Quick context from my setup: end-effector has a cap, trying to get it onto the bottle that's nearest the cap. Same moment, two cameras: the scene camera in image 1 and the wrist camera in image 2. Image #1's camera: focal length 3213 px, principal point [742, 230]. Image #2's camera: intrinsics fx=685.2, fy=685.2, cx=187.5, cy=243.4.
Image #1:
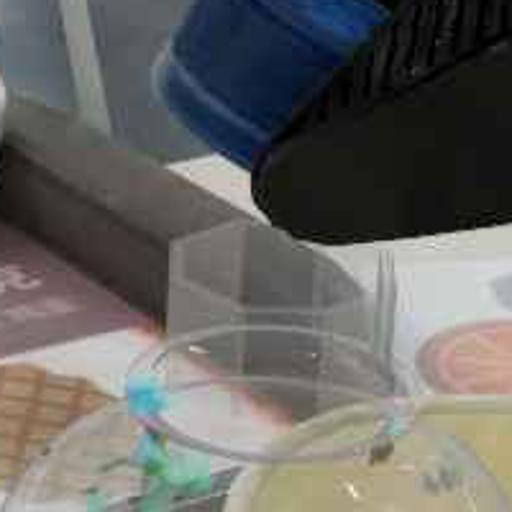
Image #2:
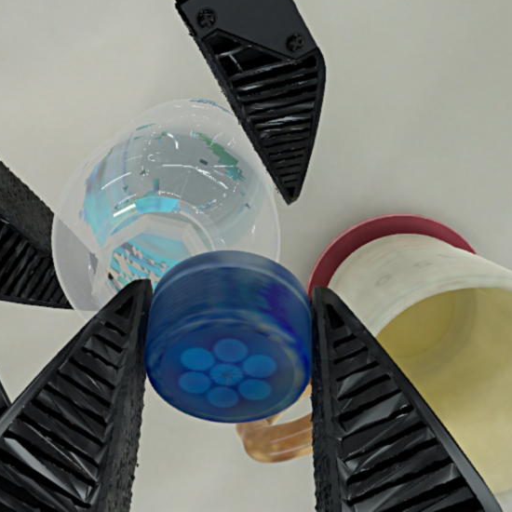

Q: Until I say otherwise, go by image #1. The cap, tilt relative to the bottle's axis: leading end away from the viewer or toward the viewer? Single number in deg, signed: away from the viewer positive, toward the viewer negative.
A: -4
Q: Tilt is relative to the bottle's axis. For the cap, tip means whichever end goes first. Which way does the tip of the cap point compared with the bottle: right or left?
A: Left
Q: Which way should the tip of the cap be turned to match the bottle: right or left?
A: Right
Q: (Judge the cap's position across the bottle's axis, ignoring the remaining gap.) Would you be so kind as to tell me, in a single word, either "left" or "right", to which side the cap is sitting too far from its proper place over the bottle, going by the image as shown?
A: left
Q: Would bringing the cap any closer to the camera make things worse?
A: No
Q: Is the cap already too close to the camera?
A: No
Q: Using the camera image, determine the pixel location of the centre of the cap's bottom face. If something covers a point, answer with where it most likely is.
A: [274, 142]
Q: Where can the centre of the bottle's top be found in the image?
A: [282, 265]
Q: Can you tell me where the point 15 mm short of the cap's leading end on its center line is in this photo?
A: [338, 28]
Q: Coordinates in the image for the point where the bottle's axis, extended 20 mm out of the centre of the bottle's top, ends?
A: [293, 92]
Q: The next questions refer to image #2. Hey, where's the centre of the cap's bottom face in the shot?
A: [230, 310]
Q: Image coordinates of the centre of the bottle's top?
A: [151, 285]
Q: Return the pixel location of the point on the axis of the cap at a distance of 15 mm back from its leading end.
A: [226, 368]
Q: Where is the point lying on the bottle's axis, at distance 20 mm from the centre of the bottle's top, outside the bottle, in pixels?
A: [140, 317]
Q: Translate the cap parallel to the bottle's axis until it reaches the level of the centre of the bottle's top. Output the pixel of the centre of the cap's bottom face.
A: [229, 298]
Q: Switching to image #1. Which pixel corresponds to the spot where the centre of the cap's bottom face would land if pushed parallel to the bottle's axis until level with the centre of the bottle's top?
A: [270, 204]
